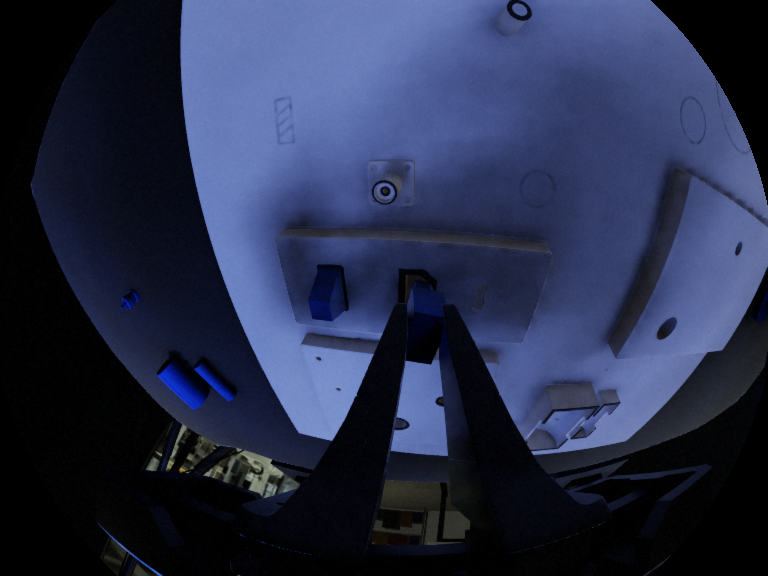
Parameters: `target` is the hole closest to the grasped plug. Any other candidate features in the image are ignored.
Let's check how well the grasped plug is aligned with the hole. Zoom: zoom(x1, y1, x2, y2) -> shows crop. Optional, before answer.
zoom(370, 260, 480, 370)
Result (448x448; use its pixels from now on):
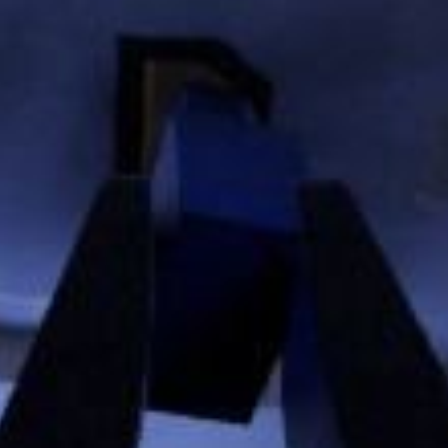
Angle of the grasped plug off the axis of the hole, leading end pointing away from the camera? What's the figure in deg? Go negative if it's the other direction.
5
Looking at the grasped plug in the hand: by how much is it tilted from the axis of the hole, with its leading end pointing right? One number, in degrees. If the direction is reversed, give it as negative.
-6
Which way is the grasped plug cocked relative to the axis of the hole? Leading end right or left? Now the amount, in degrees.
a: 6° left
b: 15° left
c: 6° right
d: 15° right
a
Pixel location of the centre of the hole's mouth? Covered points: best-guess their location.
x=187, y=140
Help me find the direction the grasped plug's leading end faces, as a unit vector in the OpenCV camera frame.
[0.05, -0.49, 0.87]
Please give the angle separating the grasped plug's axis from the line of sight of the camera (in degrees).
32
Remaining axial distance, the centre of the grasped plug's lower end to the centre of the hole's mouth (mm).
3 mm
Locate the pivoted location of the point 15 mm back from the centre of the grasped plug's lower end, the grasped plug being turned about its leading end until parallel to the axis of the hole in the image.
x=189, y=254
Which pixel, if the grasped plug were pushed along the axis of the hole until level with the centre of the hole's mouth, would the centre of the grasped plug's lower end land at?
x=201, y=142
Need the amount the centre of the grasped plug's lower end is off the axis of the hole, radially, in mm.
1
